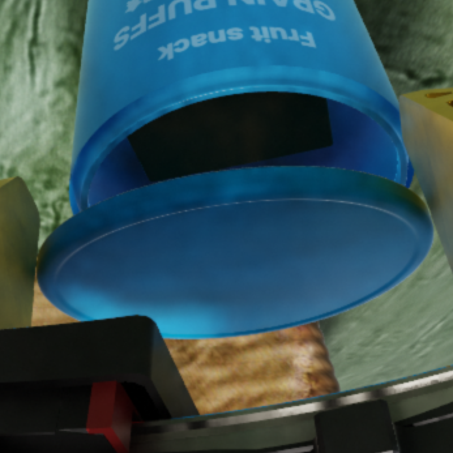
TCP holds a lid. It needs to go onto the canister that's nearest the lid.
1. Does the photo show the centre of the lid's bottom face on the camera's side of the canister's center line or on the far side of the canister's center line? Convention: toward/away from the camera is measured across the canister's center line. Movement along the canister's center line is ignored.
Far side

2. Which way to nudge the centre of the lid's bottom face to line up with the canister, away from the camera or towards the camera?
Towards

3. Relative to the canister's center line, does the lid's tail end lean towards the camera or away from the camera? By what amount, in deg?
Away, 9.3 deg
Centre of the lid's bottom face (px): (236, 266)
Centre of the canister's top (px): (247, 208)
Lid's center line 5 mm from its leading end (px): (238, 284)
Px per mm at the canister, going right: 3.7
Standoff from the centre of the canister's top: 1.68 cm
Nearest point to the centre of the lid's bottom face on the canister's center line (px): (255, 260)
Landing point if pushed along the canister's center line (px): (230, 214)
